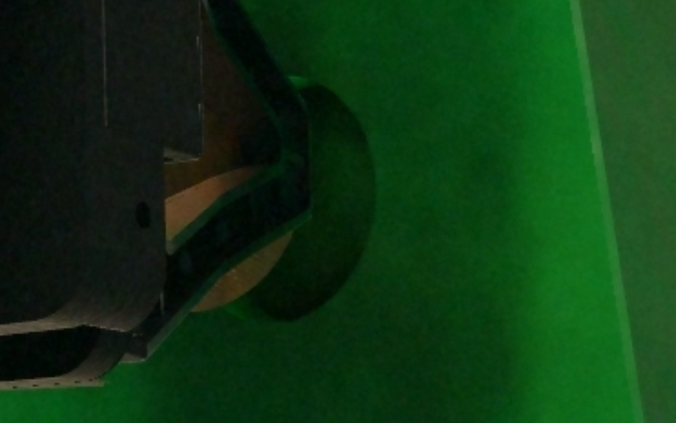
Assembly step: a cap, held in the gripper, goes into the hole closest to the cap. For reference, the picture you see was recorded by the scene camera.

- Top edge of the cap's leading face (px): (232, 88)
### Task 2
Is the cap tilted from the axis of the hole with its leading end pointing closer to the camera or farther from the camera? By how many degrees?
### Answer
Farther, 5.1°
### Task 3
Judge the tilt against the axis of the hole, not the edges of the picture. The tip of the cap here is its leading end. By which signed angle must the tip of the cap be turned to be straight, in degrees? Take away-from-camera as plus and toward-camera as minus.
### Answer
-5.1°
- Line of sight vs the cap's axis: 35.3°
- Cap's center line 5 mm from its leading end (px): (182, 189)
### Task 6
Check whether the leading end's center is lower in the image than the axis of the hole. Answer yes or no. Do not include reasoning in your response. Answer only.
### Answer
Yes
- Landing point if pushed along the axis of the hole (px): (228, 203)
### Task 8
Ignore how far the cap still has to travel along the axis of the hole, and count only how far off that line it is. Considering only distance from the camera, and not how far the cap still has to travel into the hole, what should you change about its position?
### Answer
Move it closer to the camera
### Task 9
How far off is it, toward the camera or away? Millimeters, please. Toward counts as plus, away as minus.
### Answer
-7 mm
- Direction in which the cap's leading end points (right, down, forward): [0.45, 0.23, 0.86]
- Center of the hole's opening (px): (274, 199)
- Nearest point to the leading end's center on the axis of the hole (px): (249, 195)
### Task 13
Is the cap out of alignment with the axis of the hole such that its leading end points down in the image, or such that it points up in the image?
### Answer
Down
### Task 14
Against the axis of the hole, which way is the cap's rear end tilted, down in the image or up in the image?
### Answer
Up
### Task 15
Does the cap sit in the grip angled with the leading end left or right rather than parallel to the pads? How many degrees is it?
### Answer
Right, 0.4°
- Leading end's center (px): (203, 199)
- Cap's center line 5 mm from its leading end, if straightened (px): (178, 195)
